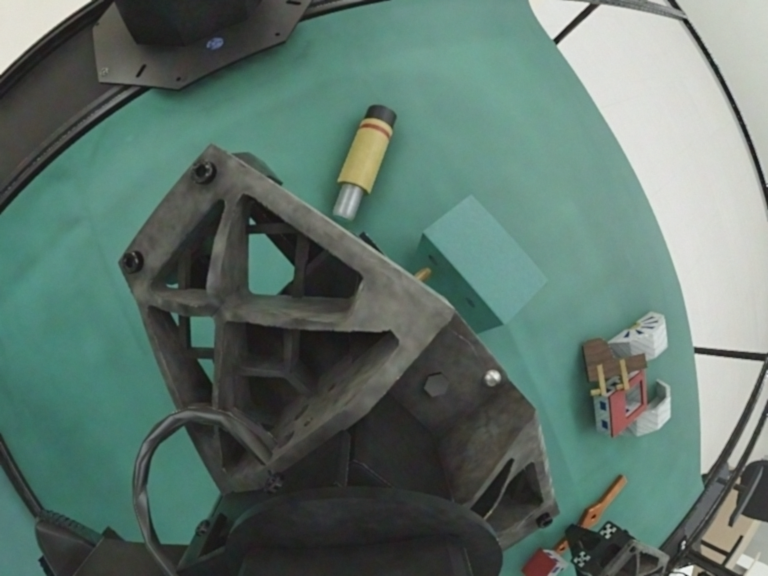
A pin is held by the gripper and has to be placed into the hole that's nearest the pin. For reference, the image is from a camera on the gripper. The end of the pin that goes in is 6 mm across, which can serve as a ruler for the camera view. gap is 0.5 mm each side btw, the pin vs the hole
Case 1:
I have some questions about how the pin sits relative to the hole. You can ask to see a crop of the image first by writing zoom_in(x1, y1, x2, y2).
zoom_in(370, 220, 470, 320)
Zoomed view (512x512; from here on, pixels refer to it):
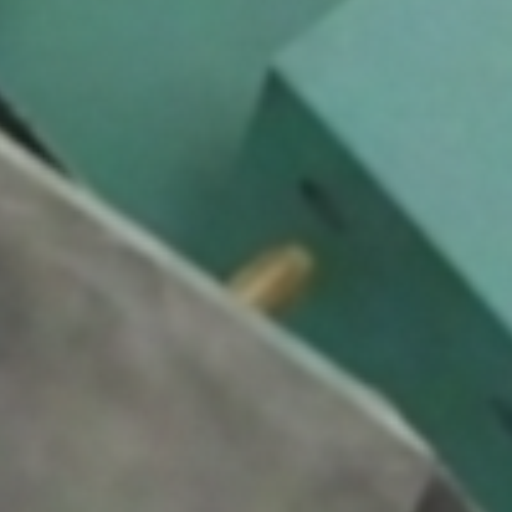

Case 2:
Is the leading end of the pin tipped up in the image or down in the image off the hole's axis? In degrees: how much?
up, 1°
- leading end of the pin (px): [305, 255]
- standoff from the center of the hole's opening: 4.9 mm
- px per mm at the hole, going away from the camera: 3.2
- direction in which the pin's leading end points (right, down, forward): [0.76, -0.65, -0.07]
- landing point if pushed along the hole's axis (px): [339, 227]

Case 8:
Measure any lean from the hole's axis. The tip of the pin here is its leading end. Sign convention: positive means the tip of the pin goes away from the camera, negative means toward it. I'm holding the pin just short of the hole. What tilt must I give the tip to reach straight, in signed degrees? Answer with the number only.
14

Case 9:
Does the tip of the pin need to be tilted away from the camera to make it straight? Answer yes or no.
yes
